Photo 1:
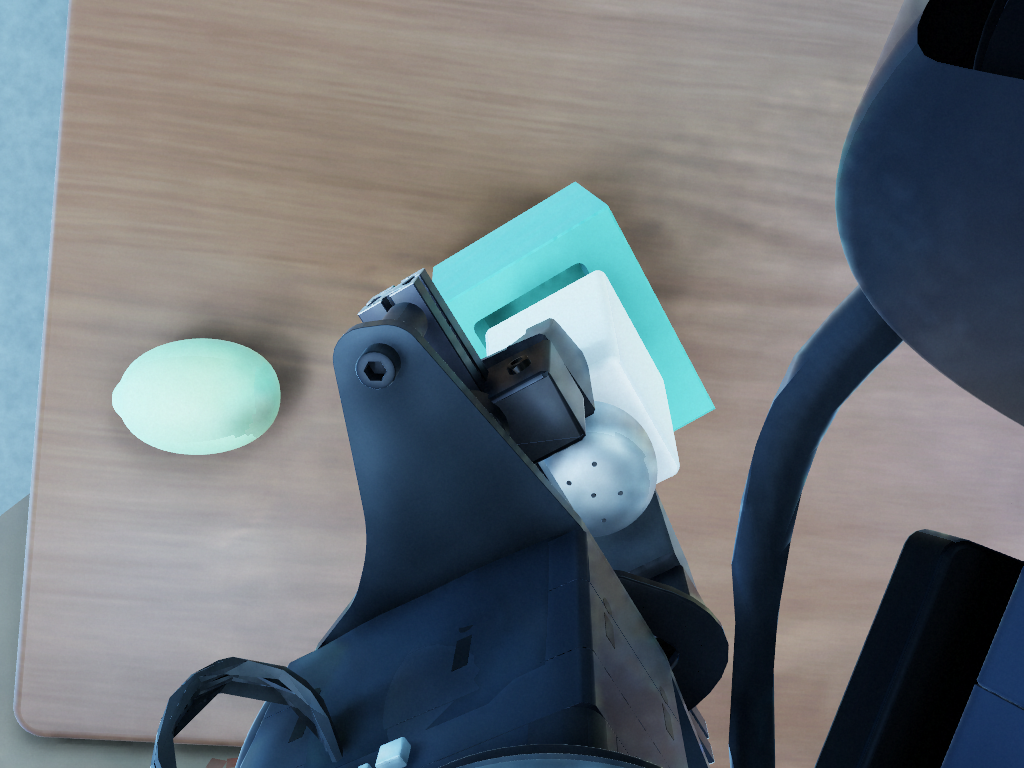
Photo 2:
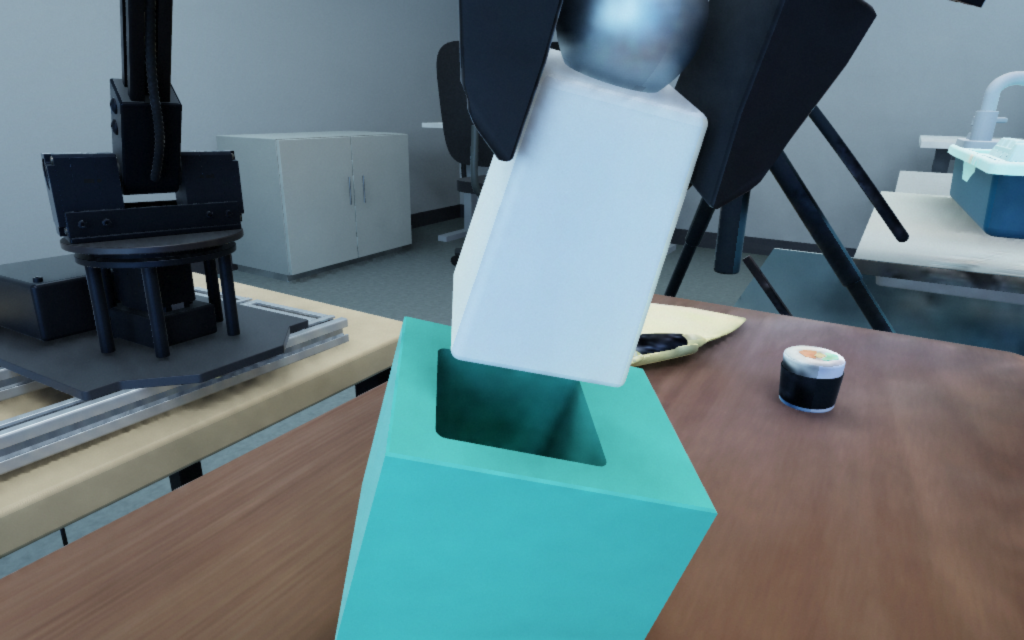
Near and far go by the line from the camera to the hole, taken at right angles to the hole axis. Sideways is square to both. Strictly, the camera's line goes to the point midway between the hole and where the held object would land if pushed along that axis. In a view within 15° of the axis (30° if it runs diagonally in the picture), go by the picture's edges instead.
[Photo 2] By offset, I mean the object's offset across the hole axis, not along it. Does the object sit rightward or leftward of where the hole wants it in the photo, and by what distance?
Leftward, 2.4 mm
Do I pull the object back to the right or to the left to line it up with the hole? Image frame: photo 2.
right
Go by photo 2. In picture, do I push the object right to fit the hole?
Yes
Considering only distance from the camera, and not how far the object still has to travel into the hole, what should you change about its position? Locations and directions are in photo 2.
Move it closer to the camera
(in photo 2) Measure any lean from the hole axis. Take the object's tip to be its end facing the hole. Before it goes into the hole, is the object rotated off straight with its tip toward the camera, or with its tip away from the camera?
It's rotated with its tip away from the camera.
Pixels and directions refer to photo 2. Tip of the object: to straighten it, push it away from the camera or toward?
Toward
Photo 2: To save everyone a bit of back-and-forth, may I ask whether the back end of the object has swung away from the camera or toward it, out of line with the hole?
Toward
